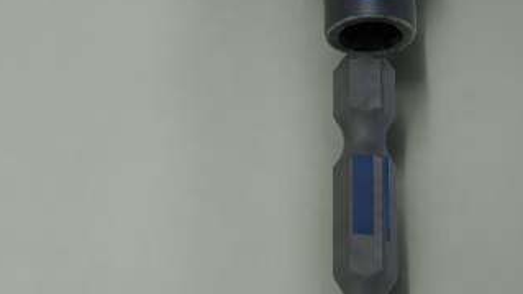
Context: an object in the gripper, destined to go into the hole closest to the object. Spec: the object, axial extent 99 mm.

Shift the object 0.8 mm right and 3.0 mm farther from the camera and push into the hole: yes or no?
No. That move goes the wrong way. Shift the object 0.8 mm right and 3.0 mm closer to the camera. Then guide it straight in.
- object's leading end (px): [363, 62]
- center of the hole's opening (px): [370, 37]
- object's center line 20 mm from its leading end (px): [365, 230]
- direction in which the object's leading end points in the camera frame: [0.00, -0.97, 0.25]
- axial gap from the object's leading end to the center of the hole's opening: 1.7 mm
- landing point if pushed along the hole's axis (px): [363, 48]
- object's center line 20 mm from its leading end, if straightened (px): [368, 231]
